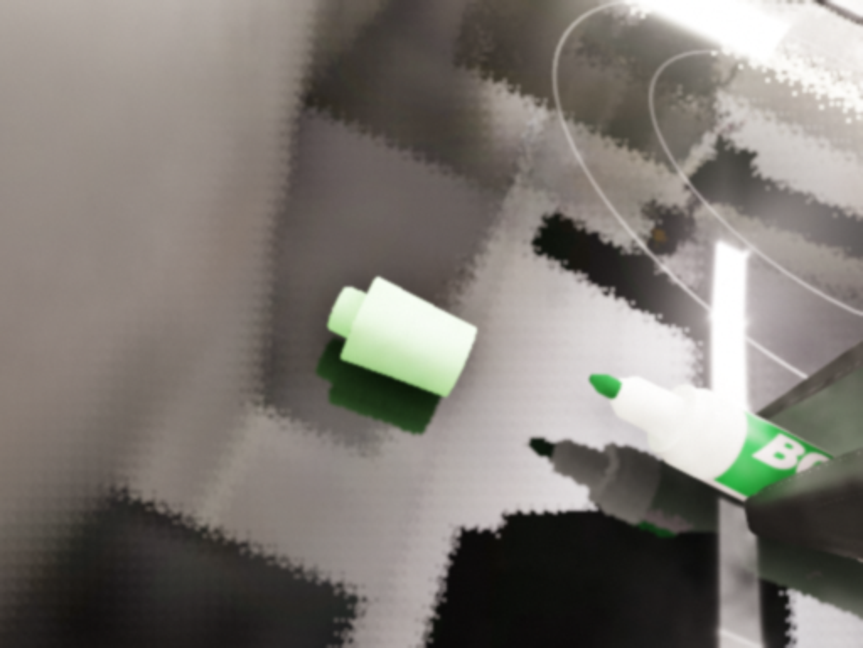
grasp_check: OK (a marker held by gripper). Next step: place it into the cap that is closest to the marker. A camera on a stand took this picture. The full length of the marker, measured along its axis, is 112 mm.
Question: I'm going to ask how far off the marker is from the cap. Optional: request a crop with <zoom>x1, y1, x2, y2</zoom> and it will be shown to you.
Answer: <zoom>330, 140, 770, 580</zoom>
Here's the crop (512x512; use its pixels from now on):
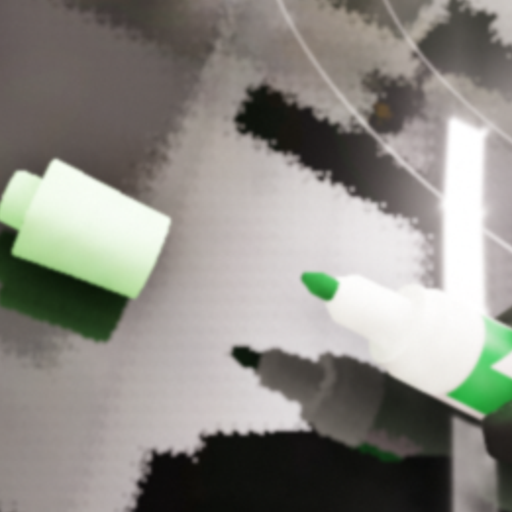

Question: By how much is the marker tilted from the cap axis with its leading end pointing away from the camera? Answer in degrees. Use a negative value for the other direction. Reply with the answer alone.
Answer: -3
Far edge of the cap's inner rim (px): [149, 255]
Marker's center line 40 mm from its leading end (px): [495, 374]

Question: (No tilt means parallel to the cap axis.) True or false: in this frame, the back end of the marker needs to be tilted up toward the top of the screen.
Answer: True

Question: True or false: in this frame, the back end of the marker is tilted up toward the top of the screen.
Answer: False
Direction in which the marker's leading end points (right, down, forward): [-0.89, -0.45, -0.07]

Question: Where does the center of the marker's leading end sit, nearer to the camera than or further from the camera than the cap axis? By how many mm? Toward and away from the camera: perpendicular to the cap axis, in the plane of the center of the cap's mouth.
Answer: Hard to tell from this view: somewhere between 8 mm nearer and 8 mm further. A closer look or another angle would help.
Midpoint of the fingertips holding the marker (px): [485, 392]
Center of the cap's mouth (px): [151, 258]
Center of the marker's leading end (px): [302, 275]
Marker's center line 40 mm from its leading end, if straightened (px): [505, 366]

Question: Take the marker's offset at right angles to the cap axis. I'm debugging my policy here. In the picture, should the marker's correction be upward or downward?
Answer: Downward

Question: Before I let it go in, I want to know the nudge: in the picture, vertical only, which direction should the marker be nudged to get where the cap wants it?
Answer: Down
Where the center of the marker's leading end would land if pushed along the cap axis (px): [171, 216]
